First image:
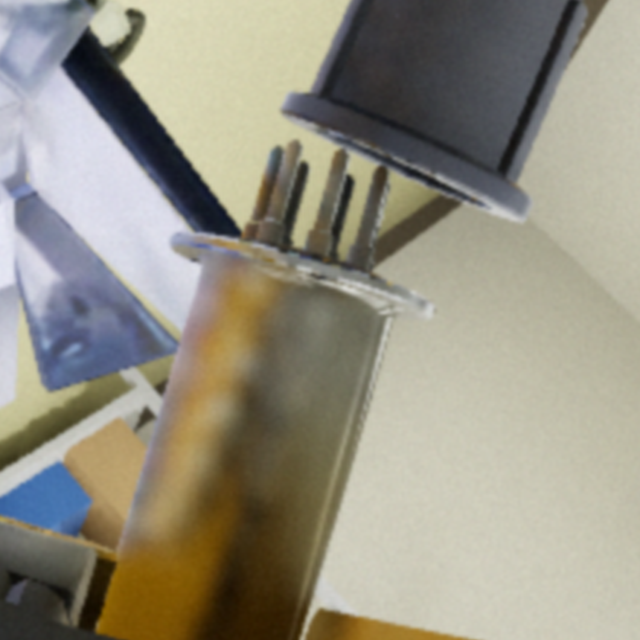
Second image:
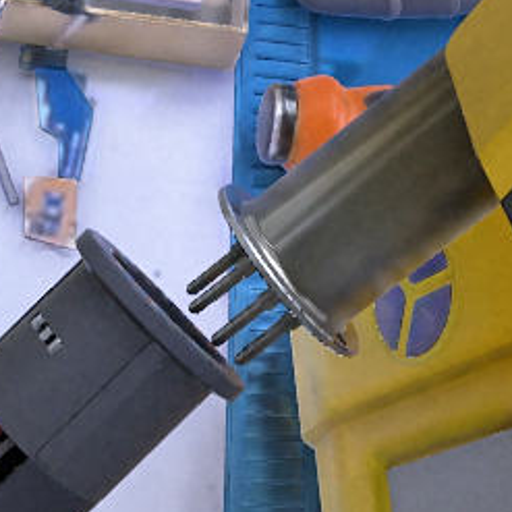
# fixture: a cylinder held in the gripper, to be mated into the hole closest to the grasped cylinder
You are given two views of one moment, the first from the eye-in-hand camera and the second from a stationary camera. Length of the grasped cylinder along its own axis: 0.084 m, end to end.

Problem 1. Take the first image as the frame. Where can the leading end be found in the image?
(334, 160)

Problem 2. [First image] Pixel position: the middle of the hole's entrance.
(401, 168)

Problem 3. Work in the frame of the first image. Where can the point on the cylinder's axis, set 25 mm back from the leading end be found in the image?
(271, 386)

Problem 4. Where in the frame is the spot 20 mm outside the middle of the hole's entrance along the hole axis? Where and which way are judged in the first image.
(324, 332)

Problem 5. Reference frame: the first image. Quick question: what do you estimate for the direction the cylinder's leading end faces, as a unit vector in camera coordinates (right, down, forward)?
[0.28, -0.93, 0.25]

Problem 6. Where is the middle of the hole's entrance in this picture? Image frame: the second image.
(167, 307)

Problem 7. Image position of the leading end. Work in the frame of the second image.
(215, 327)

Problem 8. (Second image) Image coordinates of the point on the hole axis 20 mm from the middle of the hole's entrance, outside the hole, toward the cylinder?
(275, 203)

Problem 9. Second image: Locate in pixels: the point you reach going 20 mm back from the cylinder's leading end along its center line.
(328, 238)

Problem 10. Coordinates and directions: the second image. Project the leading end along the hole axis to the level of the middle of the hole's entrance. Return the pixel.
(202, 340)

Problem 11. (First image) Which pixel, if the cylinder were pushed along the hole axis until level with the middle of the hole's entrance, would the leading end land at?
(343, 139)

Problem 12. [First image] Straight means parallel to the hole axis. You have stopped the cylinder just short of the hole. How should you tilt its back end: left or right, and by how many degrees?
Left, 10°

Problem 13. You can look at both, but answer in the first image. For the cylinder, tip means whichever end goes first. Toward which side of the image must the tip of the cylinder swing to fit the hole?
Right

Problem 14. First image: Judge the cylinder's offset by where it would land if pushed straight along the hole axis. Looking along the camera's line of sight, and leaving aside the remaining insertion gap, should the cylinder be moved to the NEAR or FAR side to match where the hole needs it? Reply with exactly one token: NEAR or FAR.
FAR

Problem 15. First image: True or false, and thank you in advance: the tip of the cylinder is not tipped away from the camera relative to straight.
False

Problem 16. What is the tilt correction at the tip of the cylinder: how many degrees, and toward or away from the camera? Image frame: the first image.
10° toward the camera

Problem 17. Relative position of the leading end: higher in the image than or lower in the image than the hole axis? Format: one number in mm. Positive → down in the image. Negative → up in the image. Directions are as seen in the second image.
6

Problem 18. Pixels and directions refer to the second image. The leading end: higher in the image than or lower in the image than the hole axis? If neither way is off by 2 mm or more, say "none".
lower
